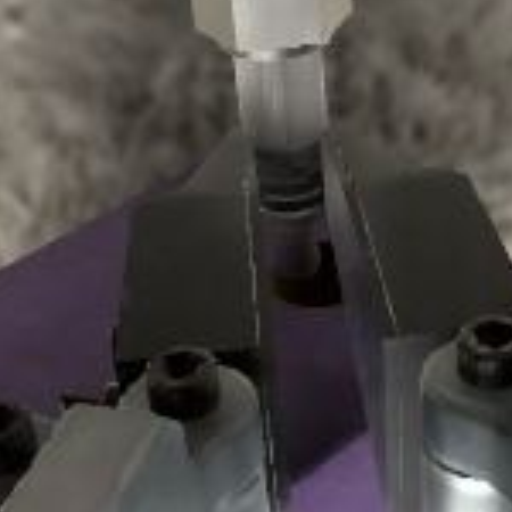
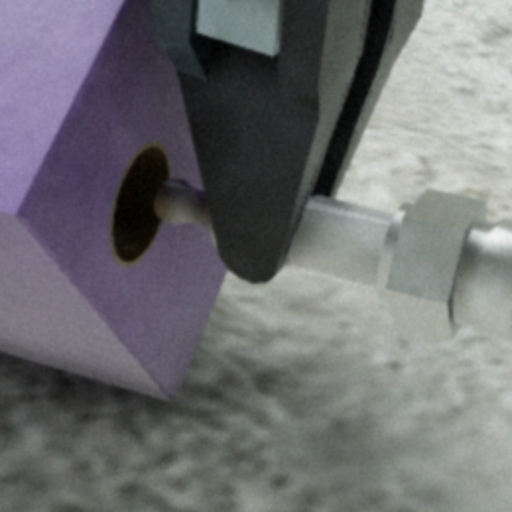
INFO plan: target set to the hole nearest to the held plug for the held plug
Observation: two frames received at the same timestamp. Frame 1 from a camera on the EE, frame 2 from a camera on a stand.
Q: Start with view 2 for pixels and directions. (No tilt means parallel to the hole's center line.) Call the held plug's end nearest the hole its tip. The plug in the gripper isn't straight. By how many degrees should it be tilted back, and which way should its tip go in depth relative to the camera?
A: 7°, tip toward the camera

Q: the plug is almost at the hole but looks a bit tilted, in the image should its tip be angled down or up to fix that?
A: its tip should be angled up.

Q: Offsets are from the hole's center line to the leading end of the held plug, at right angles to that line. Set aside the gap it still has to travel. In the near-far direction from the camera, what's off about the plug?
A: It's too far from the camera.

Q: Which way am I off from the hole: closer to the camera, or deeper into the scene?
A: Deeper into the scene.

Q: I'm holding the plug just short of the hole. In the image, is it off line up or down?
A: up

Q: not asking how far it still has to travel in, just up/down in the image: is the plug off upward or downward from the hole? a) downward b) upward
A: b
